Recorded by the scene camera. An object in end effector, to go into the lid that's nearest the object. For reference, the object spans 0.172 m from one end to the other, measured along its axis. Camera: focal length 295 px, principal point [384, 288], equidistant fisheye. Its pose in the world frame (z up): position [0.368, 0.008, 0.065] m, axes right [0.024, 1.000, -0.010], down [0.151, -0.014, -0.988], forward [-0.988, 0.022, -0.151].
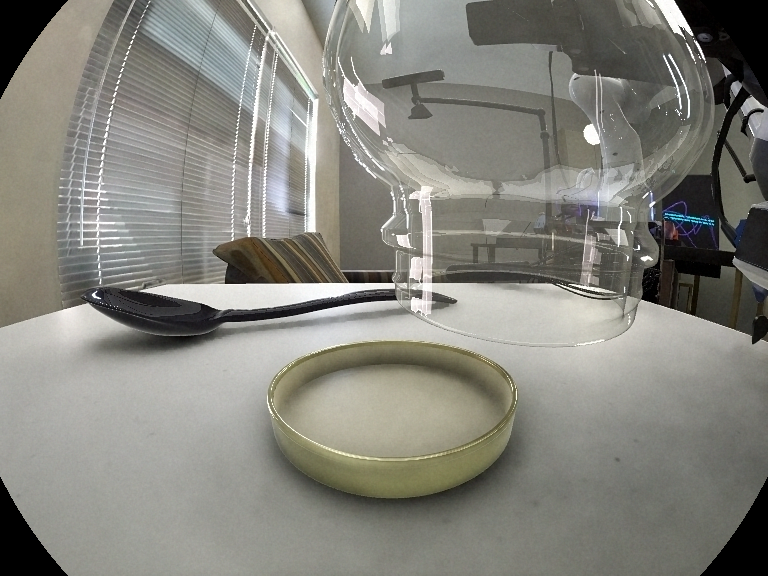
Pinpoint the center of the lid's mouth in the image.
[392, 379]
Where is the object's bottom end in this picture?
[516, 295]
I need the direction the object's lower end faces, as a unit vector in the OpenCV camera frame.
[0.02, 0.96, 0.26]
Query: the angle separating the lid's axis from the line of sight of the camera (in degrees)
64
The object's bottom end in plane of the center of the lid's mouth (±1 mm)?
no
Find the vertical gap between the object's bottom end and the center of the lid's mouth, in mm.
23.3
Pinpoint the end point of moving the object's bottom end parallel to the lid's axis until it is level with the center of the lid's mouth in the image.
[506, 383]
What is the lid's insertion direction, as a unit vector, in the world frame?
[0.00, 0.00, -1.00]
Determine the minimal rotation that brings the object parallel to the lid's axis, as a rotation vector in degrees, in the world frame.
[-1, -6, 0]
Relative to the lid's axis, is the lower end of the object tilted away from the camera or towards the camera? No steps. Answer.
away
